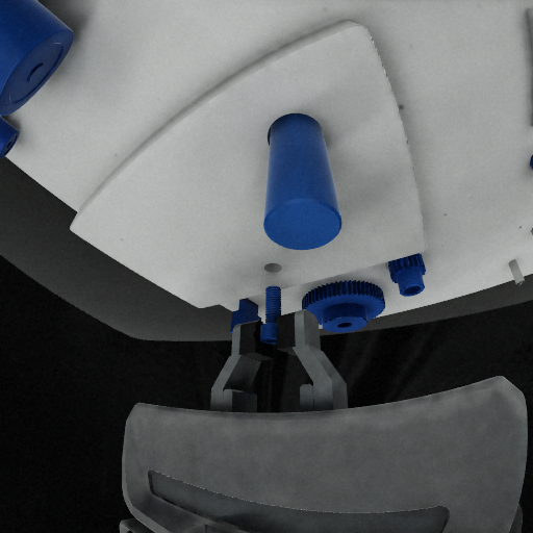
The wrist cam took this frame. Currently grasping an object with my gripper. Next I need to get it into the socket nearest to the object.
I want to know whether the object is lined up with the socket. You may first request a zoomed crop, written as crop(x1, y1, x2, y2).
crop(220, 230, 330, 340)
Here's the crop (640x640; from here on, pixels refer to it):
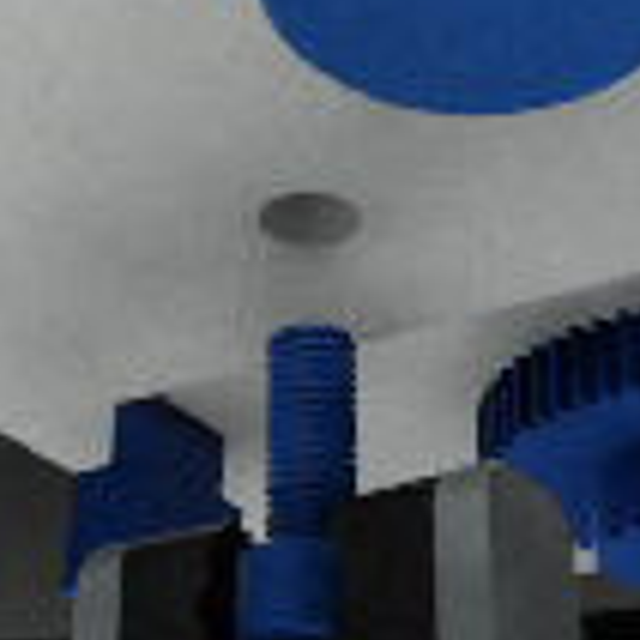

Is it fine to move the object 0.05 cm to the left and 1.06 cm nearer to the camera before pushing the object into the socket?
No. Swing the object's tail end 2° to the left and 3° nearer to the camera, pivoting on its leading end. Then make that move, and push it straight in.

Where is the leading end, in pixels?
(311, 341)

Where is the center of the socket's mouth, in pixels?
(310, 221)

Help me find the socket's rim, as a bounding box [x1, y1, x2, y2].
[259, 193, 361, 248]

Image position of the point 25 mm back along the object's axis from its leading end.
(313, 608)

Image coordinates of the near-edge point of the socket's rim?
(311, 193)

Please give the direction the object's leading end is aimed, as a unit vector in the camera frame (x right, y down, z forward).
[0.00, -0.87, 0.49]

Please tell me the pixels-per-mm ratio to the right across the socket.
11.4

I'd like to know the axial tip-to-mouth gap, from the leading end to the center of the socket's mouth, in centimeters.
0.63 cm

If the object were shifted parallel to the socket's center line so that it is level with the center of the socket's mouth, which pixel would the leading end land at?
(314, 282)

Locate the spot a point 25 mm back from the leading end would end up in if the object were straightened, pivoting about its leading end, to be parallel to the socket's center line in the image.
(302, 603)
